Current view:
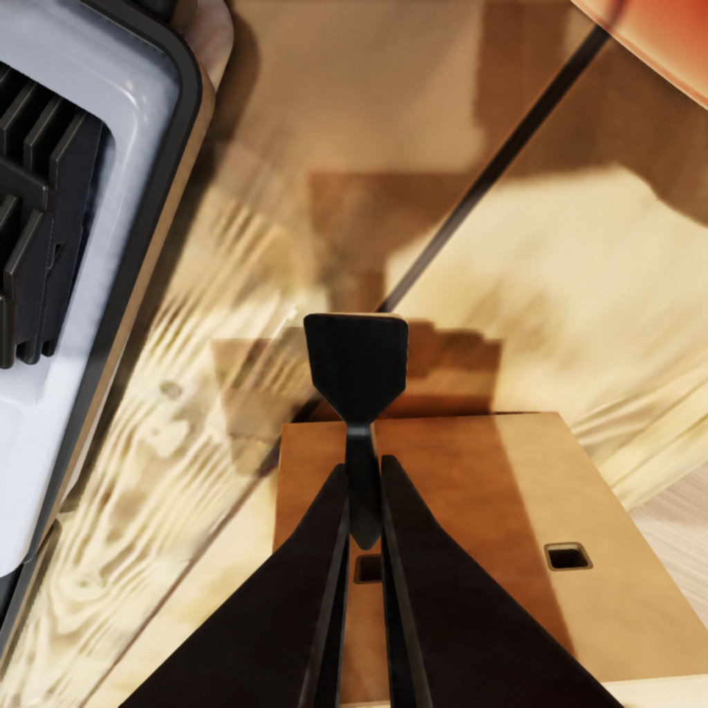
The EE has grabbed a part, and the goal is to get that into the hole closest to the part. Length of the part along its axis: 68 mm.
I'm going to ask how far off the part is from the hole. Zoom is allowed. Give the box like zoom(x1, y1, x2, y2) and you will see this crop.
zoom(250, 450, 450, 650)
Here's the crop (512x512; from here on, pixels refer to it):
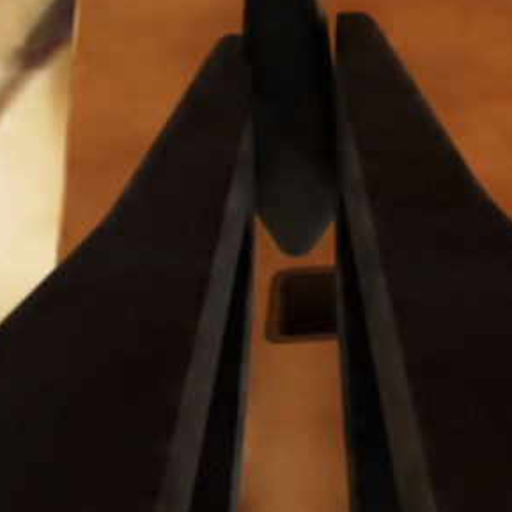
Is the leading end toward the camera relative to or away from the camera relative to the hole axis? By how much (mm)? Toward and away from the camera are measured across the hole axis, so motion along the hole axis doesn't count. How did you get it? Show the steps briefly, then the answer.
Leading end at (300, 241), hole at (322, 302)
Gap along the axis ≈ 16.2 mm
Pushed straight in, it lands at (296, 337)
Its miss has a component of 36.9 px toward the camera
Scale that way ≈ 8.61 px/mm
Offset = 36.9 / 8.61 = 4.3 mm
Answer: toward, 4.3 mm
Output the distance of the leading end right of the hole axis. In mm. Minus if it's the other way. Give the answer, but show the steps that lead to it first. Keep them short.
Leading end at (300, 241), hole at (322, 302)
Gap along the axis ≈ 16.2 mm
Pushed straight in, it lands at (296, 337)
Its miss has a component of 23.9 px left
Scale that way ≈ 9.3 px/mm
Offset = 23.9 / 9.3 = 2.6 mm
Answer: -2.6
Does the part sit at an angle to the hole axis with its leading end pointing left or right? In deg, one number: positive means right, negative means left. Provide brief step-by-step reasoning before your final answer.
Leading end at (300, 241)
30 mm back along its center line: (290, 24)
If it were straight, that would be at (310, 22)
The difference has a component of 19.7 px left
At about 11.66 px/mm, that's 19.7 / 11.66 = 1.7 mm
Its tail end leans asin(1.7 / 30) = 3° that way, so its leading end points right
Answer: 3
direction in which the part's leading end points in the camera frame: [0.05, 0.84, 0.54]
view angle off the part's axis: 35°
